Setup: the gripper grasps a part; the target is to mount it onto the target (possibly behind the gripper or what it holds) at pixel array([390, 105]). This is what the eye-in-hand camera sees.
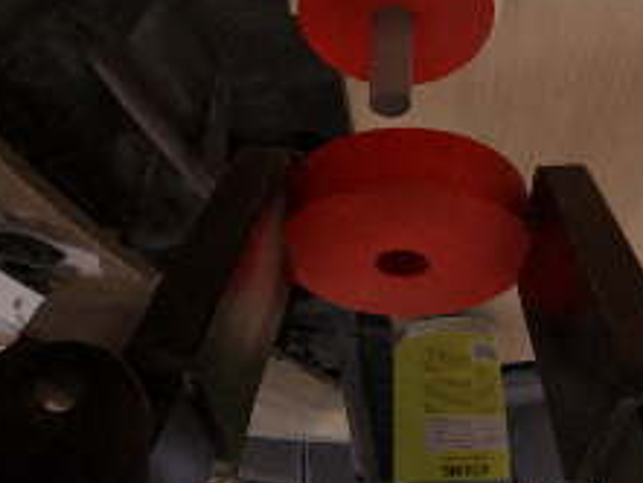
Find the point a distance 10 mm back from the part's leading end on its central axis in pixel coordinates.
(405, 263)
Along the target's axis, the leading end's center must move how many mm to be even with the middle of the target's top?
13.5 mm
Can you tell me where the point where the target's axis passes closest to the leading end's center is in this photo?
(387, 176)
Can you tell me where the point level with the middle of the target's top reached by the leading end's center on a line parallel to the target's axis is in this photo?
(407, 140)
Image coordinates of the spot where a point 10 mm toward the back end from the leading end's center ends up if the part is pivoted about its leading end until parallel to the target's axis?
(406, 266)
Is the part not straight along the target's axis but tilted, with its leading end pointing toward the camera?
No
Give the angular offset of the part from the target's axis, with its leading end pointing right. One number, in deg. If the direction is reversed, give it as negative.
1
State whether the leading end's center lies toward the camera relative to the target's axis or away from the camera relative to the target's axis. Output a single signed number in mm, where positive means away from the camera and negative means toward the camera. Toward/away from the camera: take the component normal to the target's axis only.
8.7
